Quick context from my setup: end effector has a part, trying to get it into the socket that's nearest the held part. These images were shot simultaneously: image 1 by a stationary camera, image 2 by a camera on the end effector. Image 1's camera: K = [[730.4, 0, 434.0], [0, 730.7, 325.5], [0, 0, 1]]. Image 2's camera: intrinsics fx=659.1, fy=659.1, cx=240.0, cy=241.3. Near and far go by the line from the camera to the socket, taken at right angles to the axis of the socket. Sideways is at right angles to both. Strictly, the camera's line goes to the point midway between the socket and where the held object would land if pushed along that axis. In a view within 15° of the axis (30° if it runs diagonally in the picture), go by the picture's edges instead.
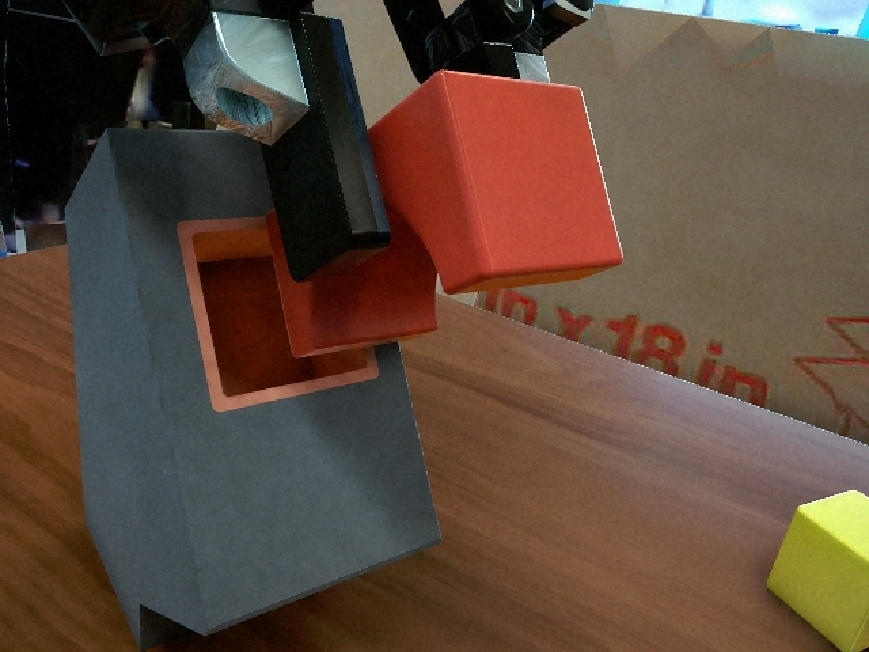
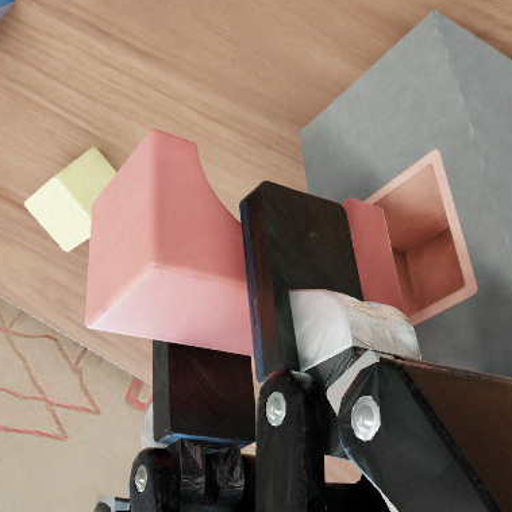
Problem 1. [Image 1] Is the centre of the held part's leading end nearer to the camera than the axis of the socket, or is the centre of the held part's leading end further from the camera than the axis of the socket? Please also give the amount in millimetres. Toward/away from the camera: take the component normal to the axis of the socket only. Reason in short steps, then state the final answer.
Image 1: leading end at (341, 280), socket at (284, 304)
Image 2: leading end at (351, 289), socket at (393, 254)
Let g be the gap along the axis, d the offset away from image 1's camera, and s the offset downward in image 1
s ≈ 0.9 mm
In image 1 it looks 12.6 mm out along the axis: 0.45 g + 0.89 d - 0.01 s = 12.6
In image 2 it looks 6.2 mm out along the axis: 0.73 g + 0.35 d + 0.59 s = 6.2
Solving: g = 1.3 mm, d = 13.5 mm
=> 13.5 mm further

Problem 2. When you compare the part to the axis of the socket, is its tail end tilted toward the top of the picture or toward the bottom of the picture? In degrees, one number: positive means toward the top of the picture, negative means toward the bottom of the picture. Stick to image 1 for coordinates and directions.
1

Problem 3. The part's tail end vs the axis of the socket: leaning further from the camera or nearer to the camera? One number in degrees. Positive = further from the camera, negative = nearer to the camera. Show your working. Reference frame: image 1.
Leading end at (341, 280)
50 mm back along its center line: (496, 196)
If it were straight, that would be at (492, 204)
The difference has a component of 6.8 px further from the camera
At about 4.68 px/mm, that's 6.8 / 4.68 = 1.5 mm
Its tail end leans asin(1.5 / 50) = 2° that way, so its leading end points nearer to the camera
=> 2

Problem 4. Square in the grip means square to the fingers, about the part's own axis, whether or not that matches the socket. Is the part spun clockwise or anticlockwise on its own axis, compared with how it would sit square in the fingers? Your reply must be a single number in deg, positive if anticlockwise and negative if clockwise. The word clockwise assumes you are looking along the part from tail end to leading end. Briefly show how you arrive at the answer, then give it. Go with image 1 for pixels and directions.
Across its leading end, its midline runs from (326, 212) to (355, 349)
Square in the fingers, that would run from (325, 212) to (357, 349)
So it's rolled about 1° clockwise
=> -1
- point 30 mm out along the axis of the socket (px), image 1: (357, 266)
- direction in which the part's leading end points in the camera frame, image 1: [-0.58, 0.21, 0.79]
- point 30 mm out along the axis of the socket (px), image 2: (289, 217)
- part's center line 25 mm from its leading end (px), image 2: (265, 267)
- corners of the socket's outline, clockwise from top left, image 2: (337, 228), (432, 161), (466, 287), (356, 344)
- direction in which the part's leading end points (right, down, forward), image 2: [0.83, 0.23, 0.51]
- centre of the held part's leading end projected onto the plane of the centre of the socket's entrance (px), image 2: (356, 290)
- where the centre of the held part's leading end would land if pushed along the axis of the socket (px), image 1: (337, 282)
